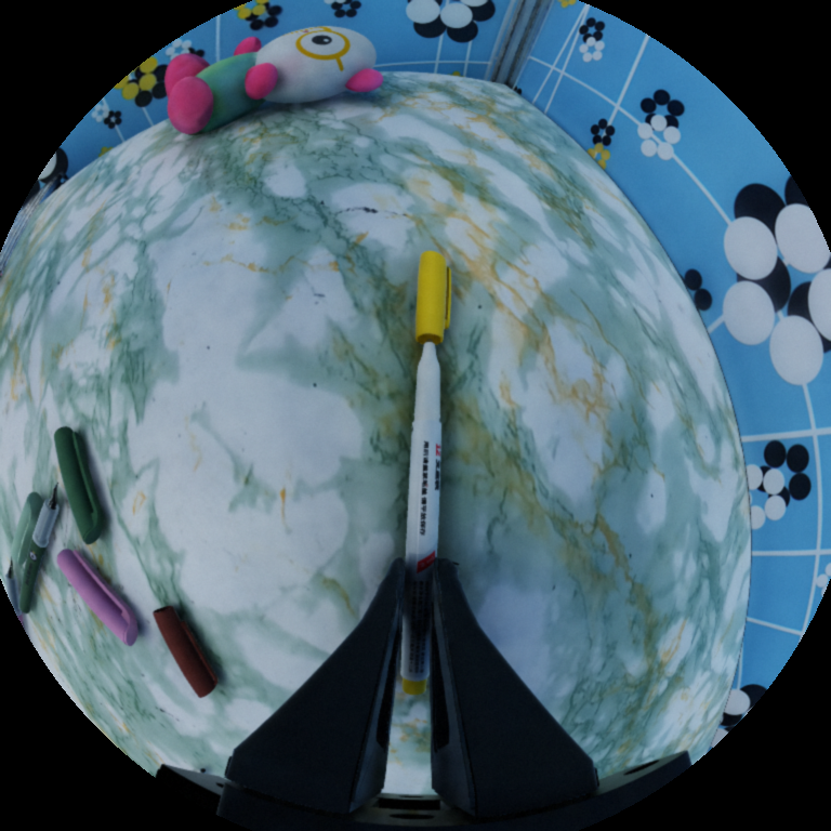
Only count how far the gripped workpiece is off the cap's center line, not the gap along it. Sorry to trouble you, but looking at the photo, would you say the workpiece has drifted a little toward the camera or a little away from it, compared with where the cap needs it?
toward
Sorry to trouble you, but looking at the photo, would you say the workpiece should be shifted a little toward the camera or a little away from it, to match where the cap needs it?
away
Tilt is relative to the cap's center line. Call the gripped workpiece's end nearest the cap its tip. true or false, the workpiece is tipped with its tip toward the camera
false
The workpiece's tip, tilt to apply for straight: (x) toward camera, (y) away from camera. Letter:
x
